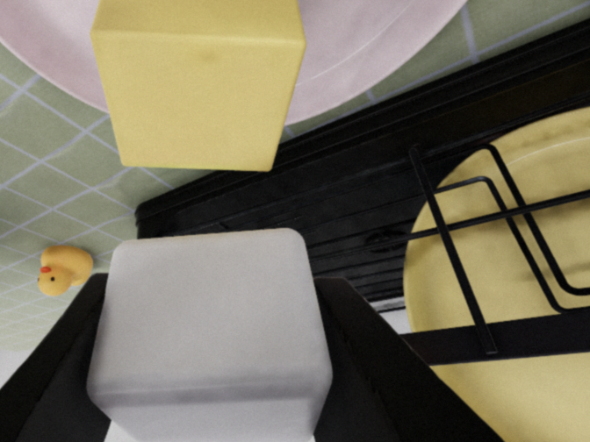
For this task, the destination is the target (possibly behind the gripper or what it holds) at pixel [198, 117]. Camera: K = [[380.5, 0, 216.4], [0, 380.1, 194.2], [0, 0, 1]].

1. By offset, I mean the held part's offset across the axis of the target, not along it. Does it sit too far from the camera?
Yes.
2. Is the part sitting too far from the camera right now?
Yes
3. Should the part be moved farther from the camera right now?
No
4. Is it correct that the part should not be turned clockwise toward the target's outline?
No
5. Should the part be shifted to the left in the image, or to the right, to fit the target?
It should be shifted to the left.
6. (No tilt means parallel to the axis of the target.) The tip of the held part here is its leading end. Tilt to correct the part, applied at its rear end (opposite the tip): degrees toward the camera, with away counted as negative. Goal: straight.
-11°
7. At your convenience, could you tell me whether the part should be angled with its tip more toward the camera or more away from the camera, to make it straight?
Toward
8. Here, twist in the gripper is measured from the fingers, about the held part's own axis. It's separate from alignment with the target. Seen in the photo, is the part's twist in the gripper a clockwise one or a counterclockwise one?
It's a counterclockwise twist.
